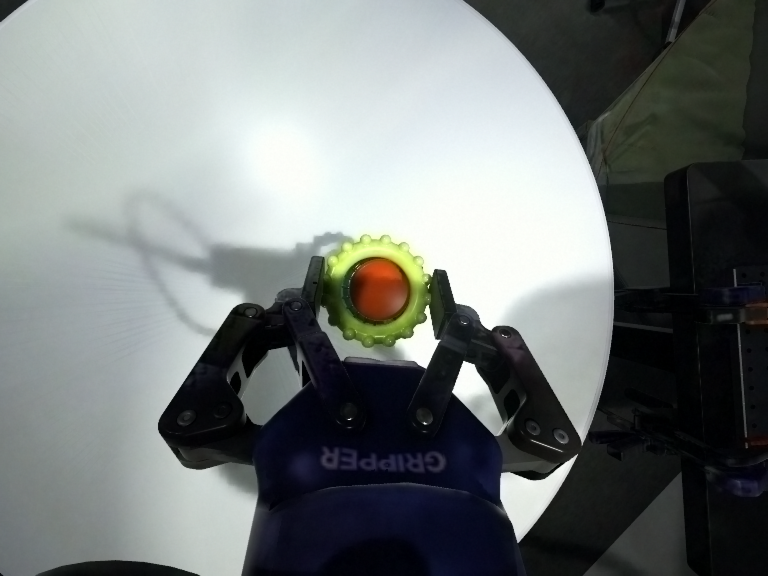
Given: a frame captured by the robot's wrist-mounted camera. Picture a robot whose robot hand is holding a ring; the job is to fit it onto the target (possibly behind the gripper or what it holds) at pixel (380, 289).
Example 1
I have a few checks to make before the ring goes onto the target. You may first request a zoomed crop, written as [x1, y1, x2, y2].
[280, 200, 460, 380]
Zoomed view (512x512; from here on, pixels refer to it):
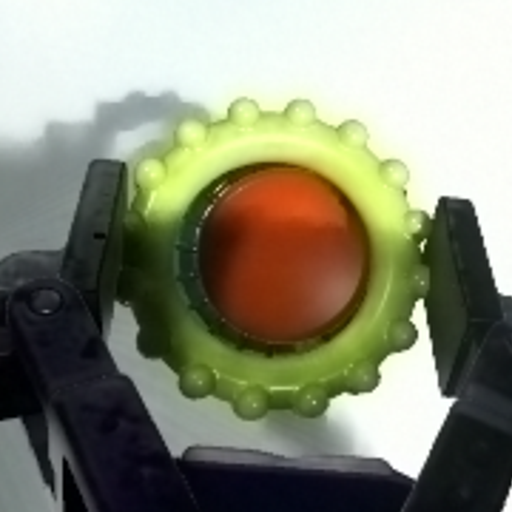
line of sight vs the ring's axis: 9.9 degrees
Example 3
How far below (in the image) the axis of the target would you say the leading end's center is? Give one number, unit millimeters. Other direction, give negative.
1.6
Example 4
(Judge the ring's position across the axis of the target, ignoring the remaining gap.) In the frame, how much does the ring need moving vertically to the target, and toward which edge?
1.6 mm, toward the top edge
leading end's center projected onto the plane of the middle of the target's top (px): [270, 263]
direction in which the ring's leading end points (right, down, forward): [-0.13, 0.15, 0.98]
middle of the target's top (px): [284, 255]
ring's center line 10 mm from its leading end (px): [275, 256]
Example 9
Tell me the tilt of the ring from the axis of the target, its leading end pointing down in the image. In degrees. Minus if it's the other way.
8.2
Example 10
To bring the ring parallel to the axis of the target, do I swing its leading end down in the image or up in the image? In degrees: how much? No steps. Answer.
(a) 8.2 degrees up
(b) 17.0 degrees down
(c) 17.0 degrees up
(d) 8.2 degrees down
a
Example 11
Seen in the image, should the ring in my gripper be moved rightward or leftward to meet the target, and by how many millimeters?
Rightward, 3.1 mm
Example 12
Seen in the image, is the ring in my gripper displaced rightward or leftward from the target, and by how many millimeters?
Leftward, 3.1 mm
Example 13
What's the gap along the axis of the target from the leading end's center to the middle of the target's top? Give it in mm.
Unclear from nearly end-on: about 2 to 24 mm. A look from the side would settle it.
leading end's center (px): [270, 263]
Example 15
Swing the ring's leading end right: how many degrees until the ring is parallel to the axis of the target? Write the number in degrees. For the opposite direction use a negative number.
6.7
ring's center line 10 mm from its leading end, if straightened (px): [270, 263]
